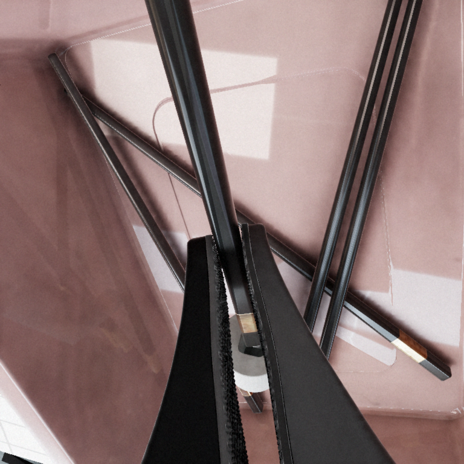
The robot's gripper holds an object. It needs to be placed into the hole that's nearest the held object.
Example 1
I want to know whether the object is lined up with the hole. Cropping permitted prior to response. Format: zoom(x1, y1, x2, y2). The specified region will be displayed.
zoom(200, 300, 300, 400)
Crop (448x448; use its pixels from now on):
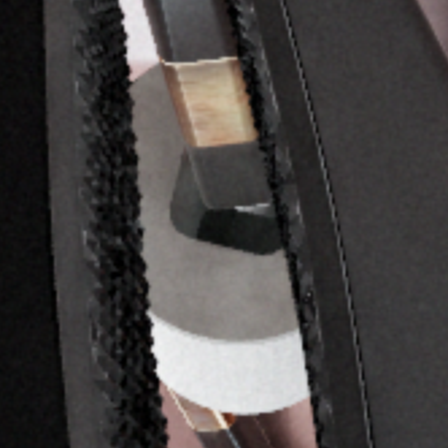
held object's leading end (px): [237, 172]
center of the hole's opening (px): [236, 186]
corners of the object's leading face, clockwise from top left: [196, 140], [270, 131], [278, 205], [203, 213]

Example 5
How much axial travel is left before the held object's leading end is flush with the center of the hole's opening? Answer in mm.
Can't tell exactly from nearly end-on: probably 1 to 21 mm. A look from the side would settle it.
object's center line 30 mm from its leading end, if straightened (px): [230, 80]
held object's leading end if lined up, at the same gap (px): [236, 177]

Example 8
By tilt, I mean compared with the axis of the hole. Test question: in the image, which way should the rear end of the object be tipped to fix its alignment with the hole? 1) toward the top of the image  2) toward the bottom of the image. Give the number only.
2

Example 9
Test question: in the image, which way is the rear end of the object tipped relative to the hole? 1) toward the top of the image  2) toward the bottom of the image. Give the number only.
1

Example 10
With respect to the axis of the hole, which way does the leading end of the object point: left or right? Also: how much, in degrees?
right, 3°

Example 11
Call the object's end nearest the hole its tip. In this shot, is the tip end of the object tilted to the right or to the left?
It's tilted to the right.

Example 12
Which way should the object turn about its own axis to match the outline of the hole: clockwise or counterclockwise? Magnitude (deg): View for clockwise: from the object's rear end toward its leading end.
clockwise, 19°

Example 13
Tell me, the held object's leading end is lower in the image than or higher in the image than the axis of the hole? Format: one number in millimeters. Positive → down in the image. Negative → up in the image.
-0.5
